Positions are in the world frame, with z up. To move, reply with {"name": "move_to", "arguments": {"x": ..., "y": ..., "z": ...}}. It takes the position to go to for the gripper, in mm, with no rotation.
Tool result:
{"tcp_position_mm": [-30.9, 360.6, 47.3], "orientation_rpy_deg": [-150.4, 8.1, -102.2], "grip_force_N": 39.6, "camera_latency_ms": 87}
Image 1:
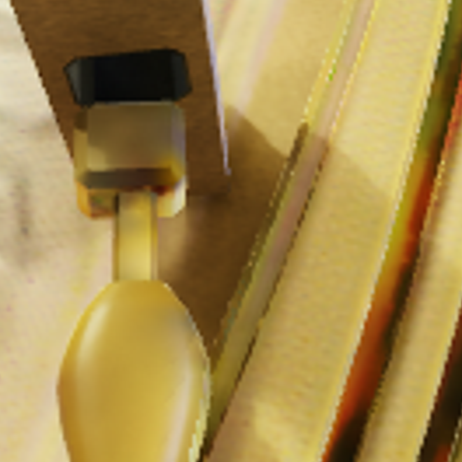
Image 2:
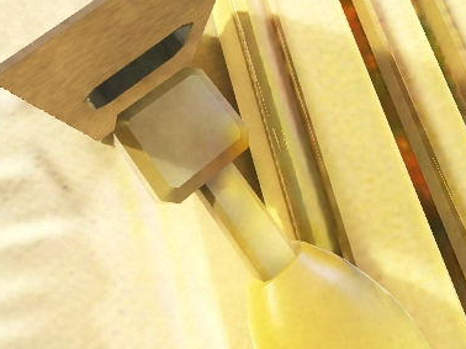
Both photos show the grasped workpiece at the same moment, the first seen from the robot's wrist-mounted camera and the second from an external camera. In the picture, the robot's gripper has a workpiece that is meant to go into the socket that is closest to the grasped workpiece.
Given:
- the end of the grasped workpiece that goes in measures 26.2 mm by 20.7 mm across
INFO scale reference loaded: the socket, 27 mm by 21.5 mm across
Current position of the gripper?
[-30.9, 360.6, 47.3]
